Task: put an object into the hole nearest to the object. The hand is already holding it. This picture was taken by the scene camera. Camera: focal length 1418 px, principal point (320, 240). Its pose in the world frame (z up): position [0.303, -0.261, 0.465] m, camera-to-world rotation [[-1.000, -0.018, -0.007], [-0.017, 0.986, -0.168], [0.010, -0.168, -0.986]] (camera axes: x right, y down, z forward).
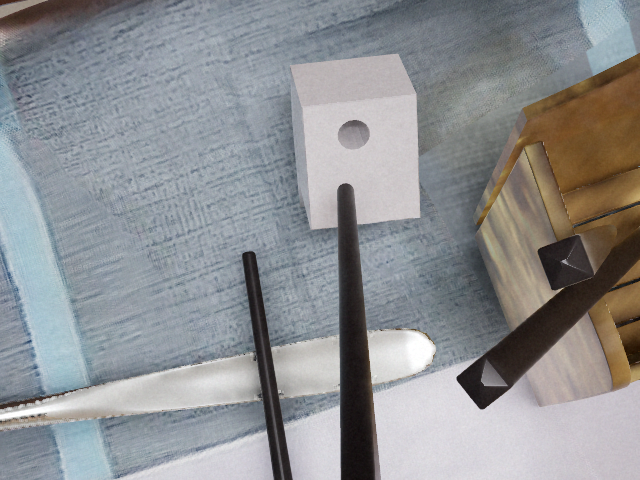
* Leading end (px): (345, 189)
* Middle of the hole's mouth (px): (353, 134)
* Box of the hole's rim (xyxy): [337, 120, 369, 149]
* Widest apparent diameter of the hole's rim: 33 px
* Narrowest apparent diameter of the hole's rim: 29 px
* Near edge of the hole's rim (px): (349, 120)
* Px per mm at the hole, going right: 3.6
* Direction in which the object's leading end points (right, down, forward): [-0.01, -0.43, 0.90]
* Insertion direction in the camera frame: [-0.12, -0.49, 0.86]
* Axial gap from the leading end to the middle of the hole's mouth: 27.7 mm
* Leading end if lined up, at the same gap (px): (368, 179)
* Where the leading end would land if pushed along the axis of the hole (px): (331, 144)
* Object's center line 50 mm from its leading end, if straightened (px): (375, 288)
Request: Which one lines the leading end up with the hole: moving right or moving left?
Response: Right
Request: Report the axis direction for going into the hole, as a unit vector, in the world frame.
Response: [0.13, -0.62, -0.77]
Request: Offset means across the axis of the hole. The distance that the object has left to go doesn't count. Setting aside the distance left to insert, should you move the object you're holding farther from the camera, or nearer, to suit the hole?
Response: Nearer
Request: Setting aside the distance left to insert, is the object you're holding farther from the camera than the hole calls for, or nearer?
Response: Farther
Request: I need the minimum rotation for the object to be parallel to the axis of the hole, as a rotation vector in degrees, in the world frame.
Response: [-4, -6, 4]
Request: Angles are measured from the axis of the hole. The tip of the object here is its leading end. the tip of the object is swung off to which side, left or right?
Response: right
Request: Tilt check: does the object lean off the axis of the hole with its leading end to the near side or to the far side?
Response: Far side
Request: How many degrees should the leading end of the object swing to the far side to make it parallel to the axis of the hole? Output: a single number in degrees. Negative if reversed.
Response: -6
